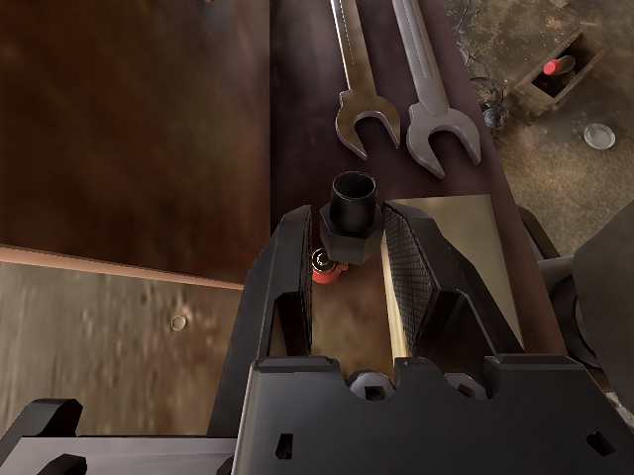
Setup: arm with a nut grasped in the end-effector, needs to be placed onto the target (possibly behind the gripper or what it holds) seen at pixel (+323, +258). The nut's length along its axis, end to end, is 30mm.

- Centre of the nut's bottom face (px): (349, 241)
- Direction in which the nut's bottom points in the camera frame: [0.04, 0.64, 0.77]
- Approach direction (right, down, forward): [0.03, 0.24, 0.97]
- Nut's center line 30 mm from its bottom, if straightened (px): (357, 219)
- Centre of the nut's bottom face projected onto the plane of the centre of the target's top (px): (347, 246)

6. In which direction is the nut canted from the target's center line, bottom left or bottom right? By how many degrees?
0°

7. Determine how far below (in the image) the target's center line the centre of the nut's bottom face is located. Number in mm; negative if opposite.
-5.3

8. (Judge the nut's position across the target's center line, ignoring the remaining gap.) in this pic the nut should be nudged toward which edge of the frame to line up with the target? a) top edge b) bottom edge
b

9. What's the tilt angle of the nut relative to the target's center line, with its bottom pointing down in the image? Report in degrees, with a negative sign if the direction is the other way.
26

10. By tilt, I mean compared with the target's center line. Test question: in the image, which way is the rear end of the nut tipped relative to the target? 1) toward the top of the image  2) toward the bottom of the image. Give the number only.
1
